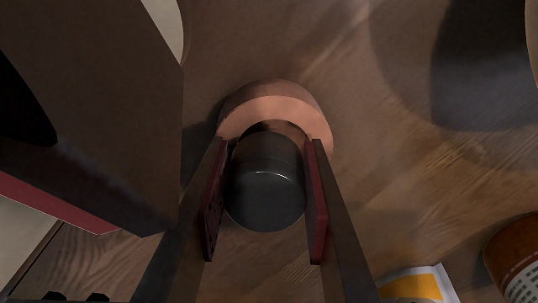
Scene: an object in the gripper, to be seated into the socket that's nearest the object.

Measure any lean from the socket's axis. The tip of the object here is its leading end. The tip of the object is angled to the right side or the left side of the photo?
It is angled to the right side.
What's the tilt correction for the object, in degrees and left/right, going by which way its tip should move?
4° left
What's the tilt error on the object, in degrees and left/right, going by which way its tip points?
4° right
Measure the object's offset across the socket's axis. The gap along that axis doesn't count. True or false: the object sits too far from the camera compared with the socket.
True
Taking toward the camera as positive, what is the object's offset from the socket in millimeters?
-2 mm
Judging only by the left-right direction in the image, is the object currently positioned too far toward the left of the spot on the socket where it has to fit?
Yes
